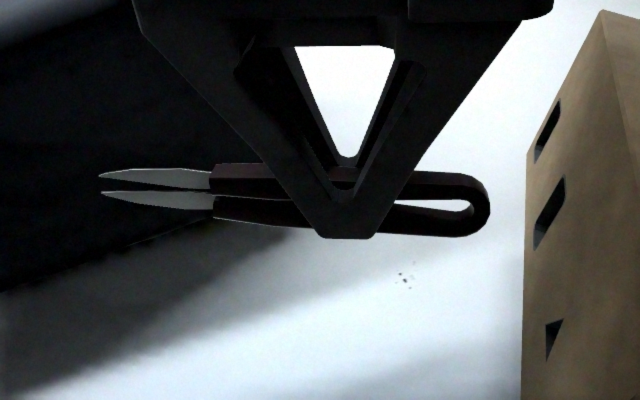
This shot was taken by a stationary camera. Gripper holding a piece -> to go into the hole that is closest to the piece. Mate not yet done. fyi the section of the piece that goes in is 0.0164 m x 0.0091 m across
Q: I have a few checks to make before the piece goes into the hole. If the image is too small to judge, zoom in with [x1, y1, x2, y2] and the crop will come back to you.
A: [360, 130, 580, 350]
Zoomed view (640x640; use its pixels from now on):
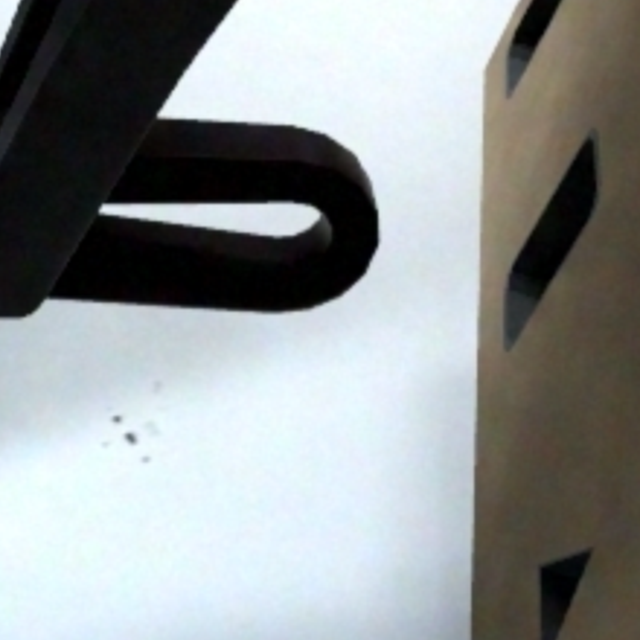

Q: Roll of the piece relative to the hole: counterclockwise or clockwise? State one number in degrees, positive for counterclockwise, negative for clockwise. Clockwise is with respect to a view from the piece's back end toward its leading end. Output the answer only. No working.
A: 7

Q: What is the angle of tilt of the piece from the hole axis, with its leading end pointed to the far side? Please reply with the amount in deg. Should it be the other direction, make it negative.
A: 1

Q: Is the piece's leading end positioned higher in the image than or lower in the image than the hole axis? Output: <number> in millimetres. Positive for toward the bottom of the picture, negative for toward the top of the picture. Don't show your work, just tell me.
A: 3

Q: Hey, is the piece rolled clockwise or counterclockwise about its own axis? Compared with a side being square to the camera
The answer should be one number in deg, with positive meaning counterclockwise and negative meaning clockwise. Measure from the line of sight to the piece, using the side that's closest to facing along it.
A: -33

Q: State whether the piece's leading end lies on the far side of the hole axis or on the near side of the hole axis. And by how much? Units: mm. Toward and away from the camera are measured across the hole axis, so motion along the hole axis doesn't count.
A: near side, 3 mm

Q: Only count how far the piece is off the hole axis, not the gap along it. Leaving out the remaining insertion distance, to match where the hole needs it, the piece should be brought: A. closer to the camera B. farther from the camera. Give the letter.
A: B

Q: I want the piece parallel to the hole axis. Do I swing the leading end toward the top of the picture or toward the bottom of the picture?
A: down

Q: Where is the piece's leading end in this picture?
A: (376, 225)

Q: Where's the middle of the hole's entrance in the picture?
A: (549, 241)

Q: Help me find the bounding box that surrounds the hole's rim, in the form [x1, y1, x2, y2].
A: [506, 127, 597, 353]

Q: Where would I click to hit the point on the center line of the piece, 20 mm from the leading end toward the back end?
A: (151, 212)

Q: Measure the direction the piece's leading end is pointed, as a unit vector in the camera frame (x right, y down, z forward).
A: [0.99, 0.06, -0.10]

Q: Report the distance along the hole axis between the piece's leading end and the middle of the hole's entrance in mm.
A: 16 mm

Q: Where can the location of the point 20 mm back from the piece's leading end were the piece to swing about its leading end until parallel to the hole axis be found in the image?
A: (161, 157)

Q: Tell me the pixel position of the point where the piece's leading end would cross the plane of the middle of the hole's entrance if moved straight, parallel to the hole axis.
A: (546, 279)
